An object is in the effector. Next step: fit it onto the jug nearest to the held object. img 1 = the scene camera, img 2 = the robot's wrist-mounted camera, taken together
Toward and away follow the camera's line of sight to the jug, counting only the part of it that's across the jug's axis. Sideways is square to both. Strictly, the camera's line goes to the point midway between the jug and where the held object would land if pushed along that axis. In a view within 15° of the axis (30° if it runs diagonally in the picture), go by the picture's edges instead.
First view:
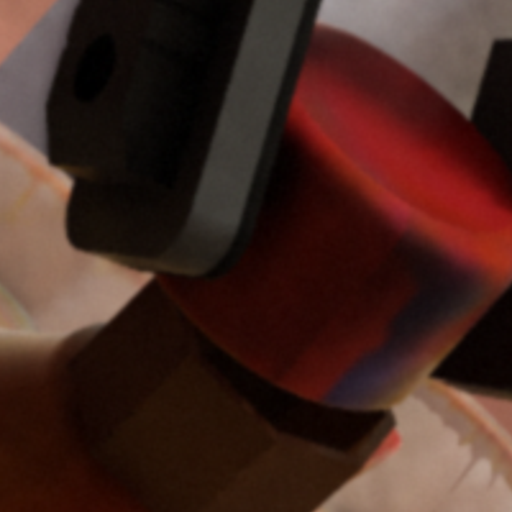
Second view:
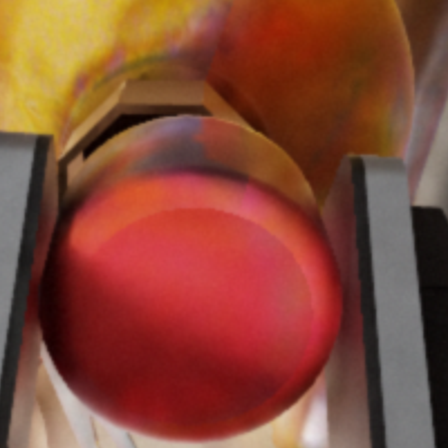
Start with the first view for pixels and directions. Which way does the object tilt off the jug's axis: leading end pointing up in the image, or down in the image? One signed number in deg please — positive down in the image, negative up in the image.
6
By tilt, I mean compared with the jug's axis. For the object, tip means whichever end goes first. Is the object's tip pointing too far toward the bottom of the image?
Yes
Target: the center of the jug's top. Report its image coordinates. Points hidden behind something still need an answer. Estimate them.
(283, 347)
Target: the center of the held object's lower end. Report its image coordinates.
(271, 285)
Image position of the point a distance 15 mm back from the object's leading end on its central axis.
(357, 180)
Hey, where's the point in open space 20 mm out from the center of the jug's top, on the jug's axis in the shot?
(413, 224)
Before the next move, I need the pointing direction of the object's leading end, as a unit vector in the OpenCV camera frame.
[-0.62, 0.67, 0.42]
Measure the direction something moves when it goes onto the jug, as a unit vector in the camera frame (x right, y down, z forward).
[-0.68, 0.60, 0.42]
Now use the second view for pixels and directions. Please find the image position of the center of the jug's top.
(160, 203)
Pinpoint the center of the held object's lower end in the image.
(188, 238)
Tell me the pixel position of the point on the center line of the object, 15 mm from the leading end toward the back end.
(192, 291)
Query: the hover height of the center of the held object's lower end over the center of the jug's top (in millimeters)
4.1
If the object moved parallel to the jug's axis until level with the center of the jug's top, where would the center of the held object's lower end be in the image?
(189, 228)
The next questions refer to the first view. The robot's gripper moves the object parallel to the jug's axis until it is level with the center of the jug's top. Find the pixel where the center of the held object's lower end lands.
(245, 310)
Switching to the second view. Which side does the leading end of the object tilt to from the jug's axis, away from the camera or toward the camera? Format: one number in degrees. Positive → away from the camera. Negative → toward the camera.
-4
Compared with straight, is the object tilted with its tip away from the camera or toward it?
It's tilted with its tip toward the camera.
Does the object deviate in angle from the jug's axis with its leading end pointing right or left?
Left
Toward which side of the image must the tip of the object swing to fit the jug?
Right
